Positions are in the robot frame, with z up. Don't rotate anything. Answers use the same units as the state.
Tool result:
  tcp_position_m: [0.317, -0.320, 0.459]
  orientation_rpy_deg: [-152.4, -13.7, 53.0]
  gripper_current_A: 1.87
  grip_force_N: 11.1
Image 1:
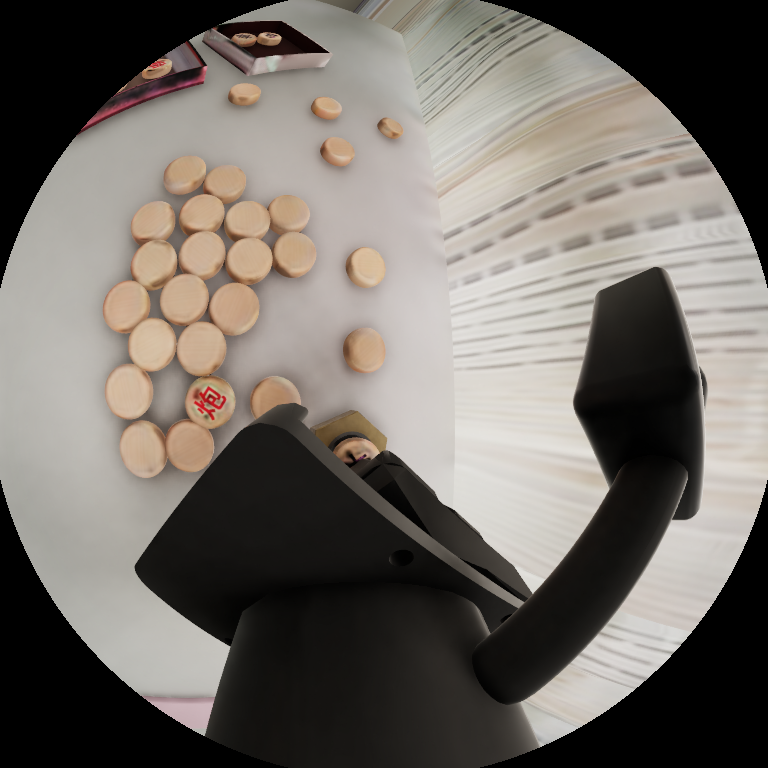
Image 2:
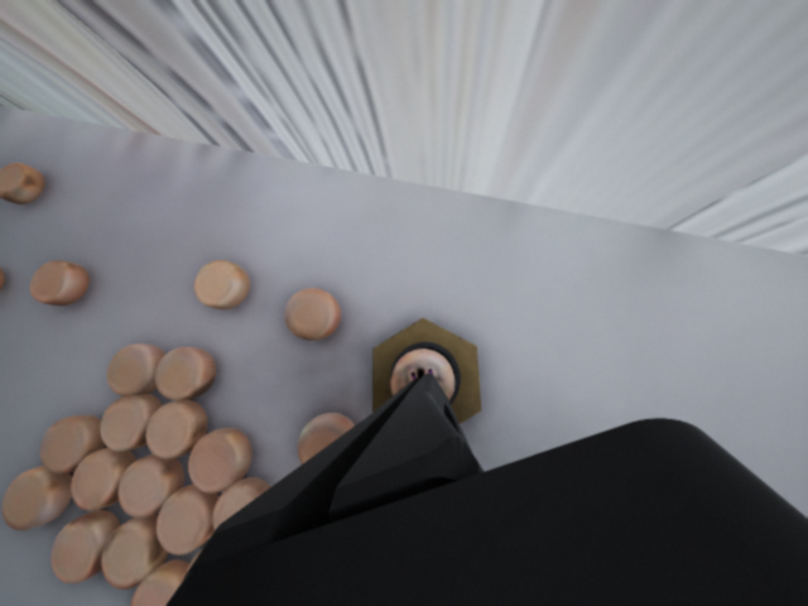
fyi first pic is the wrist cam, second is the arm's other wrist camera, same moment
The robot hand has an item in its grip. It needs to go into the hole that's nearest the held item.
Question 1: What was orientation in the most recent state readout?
[-152.4, -13.7, 53.0]
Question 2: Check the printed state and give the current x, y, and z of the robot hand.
[0.317, -0.320, 0.459]
